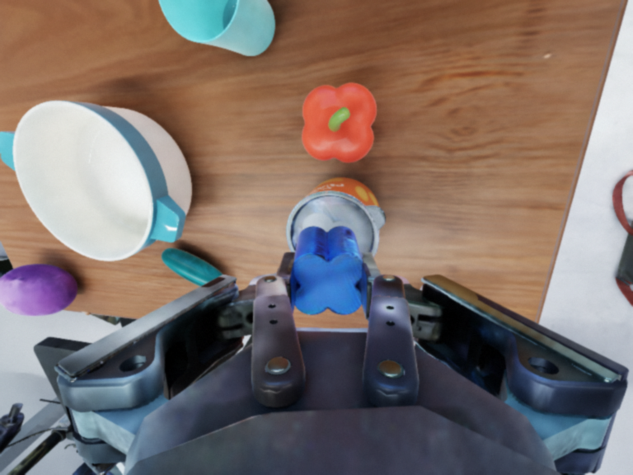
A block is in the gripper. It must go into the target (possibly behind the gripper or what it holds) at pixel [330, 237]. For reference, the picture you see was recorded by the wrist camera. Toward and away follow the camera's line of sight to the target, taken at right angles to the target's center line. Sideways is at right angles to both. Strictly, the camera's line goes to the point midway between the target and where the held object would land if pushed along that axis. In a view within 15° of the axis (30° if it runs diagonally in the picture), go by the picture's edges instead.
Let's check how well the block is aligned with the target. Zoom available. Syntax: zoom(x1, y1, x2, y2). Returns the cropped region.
zoom(260, 160, 420, 320)
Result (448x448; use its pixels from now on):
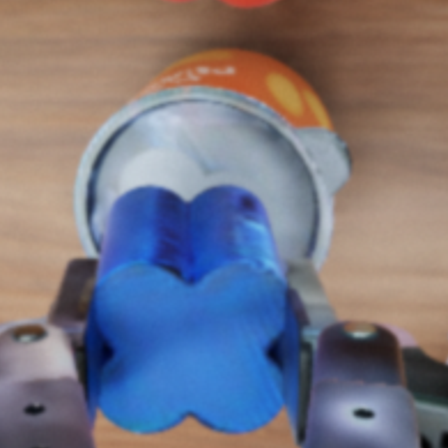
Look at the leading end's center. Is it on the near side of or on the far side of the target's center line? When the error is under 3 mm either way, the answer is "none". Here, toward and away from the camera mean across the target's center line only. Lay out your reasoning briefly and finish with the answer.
Leading end at (187, 259), target at (198, 217)
Gap along the axis ≈ 14.9 mm
Pushed straight in, it lands at (198, 235)
Its miss has a component of 15.8 px to the far side
Scale that way ≈ 3.71 px/mm
Offset = 15.8 / 3.71 = 4.3 mm
=> far side
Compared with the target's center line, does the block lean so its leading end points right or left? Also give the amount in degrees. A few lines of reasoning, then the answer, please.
Leading end at (187, 259)
30 mm back along its center line: (189, 325)
If it were straight, that would be at (158, 322)
The difference has a component of 29.5 px right
At about 5.1 px/mm, that's 29.5 / 5.1 = 5.8 mm
Its rear end leans asin(5.8 / 30) = 11° that way, so its leading end points left
=> left, 11 degrees
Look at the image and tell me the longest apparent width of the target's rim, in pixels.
235 px
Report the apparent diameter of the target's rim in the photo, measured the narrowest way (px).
214 px
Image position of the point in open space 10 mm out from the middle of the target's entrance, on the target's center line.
(191, 233)
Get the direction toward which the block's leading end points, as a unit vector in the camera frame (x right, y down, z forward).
[0.02, -0.38, 0.92]
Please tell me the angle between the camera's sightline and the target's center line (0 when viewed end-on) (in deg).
24 degrees
